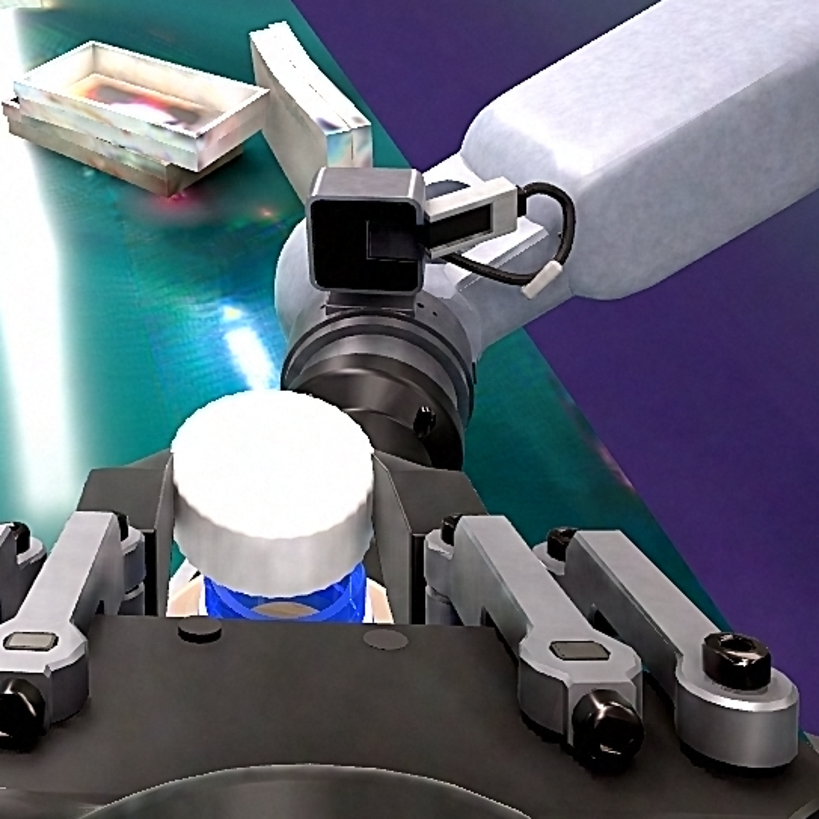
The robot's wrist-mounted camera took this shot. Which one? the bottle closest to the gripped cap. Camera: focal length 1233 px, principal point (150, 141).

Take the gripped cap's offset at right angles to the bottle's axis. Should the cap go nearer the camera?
No

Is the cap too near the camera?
Yes

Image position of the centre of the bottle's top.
(284, 564)

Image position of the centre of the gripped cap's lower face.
(271, 517)

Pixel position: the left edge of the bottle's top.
(207, 563)

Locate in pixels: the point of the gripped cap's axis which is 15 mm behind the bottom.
(272, 455)

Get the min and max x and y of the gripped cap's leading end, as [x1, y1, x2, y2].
[170, 446, 373, 598]

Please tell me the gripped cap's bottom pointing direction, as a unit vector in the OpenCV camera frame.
[0.04, 0.87, 0.48]

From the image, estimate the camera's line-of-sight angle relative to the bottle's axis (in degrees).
43°

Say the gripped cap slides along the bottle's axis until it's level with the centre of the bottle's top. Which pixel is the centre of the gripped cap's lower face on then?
(272, 599)

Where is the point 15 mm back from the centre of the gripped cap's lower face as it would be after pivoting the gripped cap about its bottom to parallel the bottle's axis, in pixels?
(269, 454)

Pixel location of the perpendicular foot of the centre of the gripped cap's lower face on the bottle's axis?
(283, 483)

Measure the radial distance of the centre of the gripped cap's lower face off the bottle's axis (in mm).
9.0 mm
